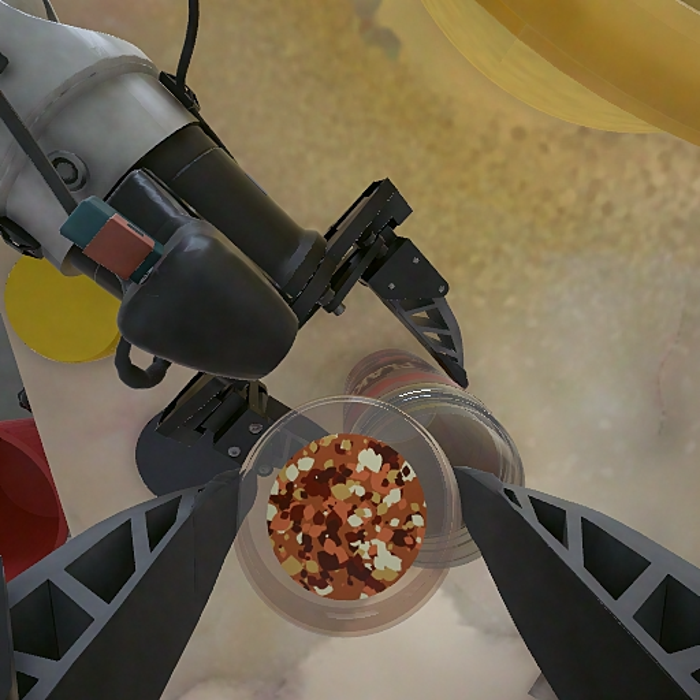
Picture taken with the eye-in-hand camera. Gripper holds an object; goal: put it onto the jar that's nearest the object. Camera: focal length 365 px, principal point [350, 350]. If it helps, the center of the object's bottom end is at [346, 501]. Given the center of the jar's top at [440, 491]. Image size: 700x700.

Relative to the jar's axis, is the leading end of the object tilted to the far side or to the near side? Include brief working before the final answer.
If it were straight, the object would be seen about 30° from end-on
It's seen about 16° from end-on
Its tail end leans 30 - 16 = 14° to the near side, so its leading end points to the far side
Answer: Far side
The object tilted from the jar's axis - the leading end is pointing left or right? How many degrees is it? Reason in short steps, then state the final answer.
Leading end at [346, 501]
10 mm back along its center line: [347, 512]
If it were straight, that would be at [346, 520]
The difference has a component of 2.3 px right
At about 3.55 px/mm, that's 2.3 / 3.55 = 0.6 mm
Its tail end leans asin(0.6 / 10) = 3° that way, so its leading end points left
Answer: Left, 3°
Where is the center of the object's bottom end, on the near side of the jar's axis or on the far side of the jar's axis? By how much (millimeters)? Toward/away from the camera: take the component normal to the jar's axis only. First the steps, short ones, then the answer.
Leading end at [346, 501], jar at [440, 491]
Gap along the axis ≈ 8.1 mm
Pushed straight on, it lands at [346, 488]
Its miss has a component of 27.4 px to the near side
Scale that way ≈ 2.83 px/mm
Offset = 27.4 / 2.83 = 9.7 mm
Answer: Near side, 9.7 mm
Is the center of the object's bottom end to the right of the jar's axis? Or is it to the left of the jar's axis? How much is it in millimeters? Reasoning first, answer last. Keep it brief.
Leading end at [346, 501], jar at [440, 491]
Gap along the axis ≈ 8.1 mm
Pushed straight on, it lands at [346, 488]
Its miss has a component of 89.8 px left
Scale that way ≈ 3.02 px/mm
Offset = 89.8 / 3.02 = 29.7 mm
Answer: Left, 29.7 mm
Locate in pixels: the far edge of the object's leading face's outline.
[376, 611]
